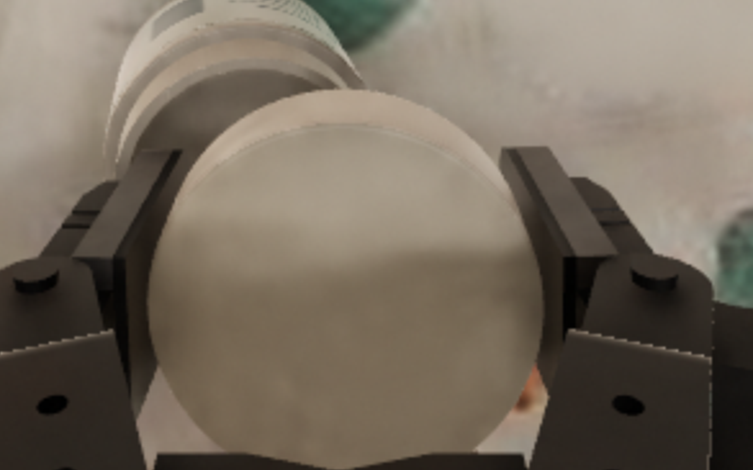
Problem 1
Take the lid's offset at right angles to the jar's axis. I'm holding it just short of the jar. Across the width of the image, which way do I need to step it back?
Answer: To the left.
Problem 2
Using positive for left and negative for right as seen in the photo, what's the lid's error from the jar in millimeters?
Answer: -10.8 mm
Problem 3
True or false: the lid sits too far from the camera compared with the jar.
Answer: True
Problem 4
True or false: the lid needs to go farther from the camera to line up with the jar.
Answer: False
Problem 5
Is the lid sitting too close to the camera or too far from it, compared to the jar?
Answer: Too far
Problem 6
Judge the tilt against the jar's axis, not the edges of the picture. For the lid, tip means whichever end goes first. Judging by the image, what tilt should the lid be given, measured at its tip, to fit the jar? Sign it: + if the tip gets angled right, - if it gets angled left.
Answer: -10.2°
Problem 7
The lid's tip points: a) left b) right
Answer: b
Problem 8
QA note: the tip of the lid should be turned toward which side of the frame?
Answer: Left
